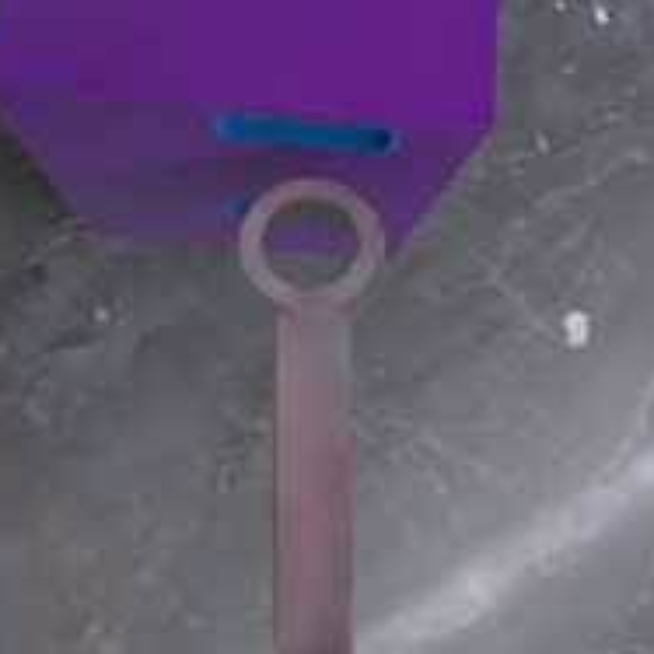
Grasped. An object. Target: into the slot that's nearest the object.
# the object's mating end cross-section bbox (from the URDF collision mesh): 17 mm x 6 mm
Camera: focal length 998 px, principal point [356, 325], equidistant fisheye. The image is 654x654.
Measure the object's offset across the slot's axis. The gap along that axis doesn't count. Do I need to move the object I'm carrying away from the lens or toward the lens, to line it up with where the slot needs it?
I need to move it toward the lens.
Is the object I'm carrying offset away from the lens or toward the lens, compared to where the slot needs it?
It's offset away from the lens.
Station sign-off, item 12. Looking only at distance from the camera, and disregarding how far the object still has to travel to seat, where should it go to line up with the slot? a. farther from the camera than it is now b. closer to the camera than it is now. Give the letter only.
b
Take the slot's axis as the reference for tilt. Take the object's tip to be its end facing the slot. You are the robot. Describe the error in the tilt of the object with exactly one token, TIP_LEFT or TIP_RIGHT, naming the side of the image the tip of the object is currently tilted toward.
TIP_LEFT
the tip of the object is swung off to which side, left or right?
left
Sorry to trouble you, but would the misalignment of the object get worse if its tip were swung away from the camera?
Yes
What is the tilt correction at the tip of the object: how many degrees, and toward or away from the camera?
10.9° toward the camera
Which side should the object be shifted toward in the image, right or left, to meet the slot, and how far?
Left, 1 mm
